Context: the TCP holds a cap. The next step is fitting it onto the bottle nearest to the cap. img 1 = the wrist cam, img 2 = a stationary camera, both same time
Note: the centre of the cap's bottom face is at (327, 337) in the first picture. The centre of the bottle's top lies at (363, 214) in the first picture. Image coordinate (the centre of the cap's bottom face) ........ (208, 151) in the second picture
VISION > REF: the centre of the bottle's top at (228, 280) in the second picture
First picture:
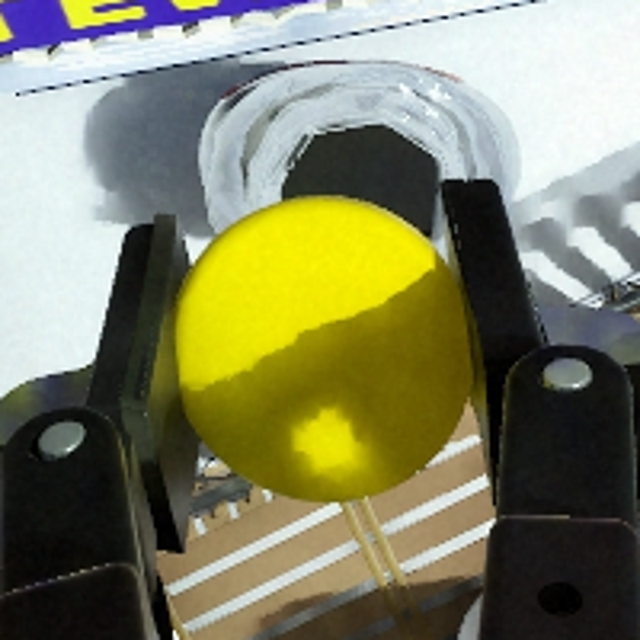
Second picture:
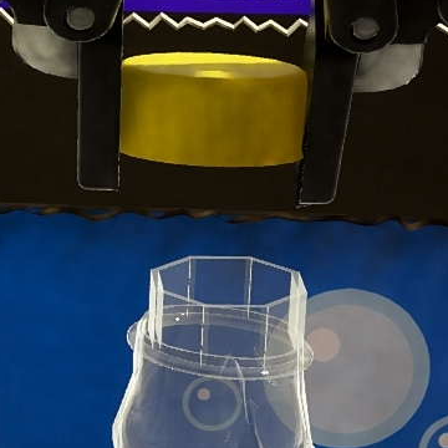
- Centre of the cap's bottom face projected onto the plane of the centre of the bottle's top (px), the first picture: (334, 299)
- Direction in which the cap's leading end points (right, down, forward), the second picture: [-0.03, 0.97, 0.25]
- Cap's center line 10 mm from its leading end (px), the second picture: (211, 96)
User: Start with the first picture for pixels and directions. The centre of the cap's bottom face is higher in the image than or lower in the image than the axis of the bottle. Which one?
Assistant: Lower
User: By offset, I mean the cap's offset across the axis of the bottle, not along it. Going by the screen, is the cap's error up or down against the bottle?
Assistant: The error is down on the screen.
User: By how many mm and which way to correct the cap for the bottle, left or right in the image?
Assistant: 4.2 mm right
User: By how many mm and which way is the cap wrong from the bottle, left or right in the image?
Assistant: 4.2 mm left
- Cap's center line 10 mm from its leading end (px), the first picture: (322, 344)
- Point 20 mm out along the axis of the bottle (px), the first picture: (362, 229)
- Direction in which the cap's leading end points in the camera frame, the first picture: [0.06, 0.00, 1.00]
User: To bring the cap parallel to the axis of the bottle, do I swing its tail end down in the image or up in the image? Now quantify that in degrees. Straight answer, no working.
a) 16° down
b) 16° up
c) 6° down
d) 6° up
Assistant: c
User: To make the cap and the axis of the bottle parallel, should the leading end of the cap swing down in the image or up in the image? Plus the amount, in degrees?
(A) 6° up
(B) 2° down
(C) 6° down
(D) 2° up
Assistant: A
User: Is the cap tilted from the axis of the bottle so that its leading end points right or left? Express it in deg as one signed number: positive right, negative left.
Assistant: 1
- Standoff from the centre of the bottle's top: 29.0 mm
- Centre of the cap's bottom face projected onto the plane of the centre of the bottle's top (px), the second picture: (199, 301)
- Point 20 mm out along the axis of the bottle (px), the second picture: (234, 179)
